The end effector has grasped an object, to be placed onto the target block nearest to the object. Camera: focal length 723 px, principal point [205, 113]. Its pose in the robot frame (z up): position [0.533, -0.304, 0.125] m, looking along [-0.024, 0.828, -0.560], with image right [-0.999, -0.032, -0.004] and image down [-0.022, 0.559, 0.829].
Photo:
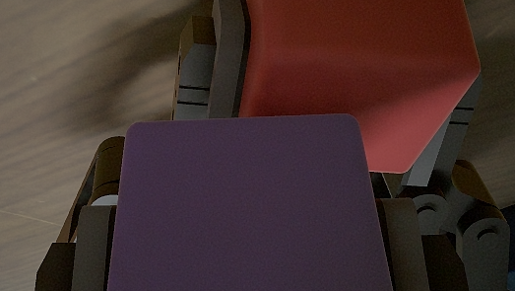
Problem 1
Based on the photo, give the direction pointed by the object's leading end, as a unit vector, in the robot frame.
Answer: [-0.01, 0.19, -0.98]

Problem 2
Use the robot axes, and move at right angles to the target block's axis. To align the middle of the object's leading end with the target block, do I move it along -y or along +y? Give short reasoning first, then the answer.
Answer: Move right ≈ 21.7 mm, along [-0.98, -0.18, 0.00]
Move to the far side ≈ 1.6 mm, along [-0.18, 0.98, 0.00]
y: 21.7 × -0.18 + 1.6 × 0.98 = -2.3 mm
Answer: -y

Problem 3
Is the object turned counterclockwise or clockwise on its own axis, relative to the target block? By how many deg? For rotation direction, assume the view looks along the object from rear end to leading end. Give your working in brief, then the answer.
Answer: Across its leading end, its midline runs from [140, 189] to [348, 182]
Matched to the target block, that would run from [140, 177] to [345, 194]
So it's rolled about 10° counterclockwise
Answer: counterclockwise, 10°

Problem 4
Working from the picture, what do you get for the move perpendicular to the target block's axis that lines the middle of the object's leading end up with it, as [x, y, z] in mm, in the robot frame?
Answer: [-21.6, -2.2, 0.0]

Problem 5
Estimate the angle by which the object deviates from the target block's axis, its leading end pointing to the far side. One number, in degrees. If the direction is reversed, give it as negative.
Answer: +11

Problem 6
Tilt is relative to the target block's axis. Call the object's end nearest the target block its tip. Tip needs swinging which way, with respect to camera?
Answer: Toward the camera.

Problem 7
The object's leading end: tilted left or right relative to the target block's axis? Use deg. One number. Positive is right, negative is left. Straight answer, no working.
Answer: -1

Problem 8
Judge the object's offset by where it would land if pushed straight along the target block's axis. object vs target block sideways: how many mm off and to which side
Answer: 21.7 mm, left

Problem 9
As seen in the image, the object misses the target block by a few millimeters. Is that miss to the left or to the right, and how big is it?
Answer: To the left, 21.7 mm

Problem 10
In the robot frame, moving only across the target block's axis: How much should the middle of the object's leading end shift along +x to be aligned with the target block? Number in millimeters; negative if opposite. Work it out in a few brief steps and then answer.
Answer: Move right ≈ 21.7 mm, along [-0.98, -0.18, 0.00]
Move to the far side ≈ 1.6 mm, along [-0.18, 0.98, 0.00]
x: 21.7 × -0.98 + 1.6 × -0.18 = -21.6 mm
Answer: -21.6

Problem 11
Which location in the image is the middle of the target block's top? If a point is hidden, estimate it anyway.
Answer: [348, 124]

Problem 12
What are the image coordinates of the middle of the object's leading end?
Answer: [243, 186]

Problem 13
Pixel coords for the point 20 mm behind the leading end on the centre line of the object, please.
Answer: [247, 274]

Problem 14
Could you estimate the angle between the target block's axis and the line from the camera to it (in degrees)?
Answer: 57°

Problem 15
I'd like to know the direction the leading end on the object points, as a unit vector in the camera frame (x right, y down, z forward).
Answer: [0.01, -0.70, 0.71]

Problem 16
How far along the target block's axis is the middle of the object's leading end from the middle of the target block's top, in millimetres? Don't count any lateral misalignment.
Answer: 13.6 mm

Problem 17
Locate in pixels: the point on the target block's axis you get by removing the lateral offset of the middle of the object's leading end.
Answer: [355, 182]

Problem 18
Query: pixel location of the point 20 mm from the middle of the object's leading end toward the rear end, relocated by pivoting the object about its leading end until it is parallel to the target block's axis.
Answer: [246, 284]

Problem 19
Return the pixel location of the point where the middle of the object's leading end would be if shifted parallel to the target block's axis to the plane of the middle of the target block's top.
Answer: [242, 128]
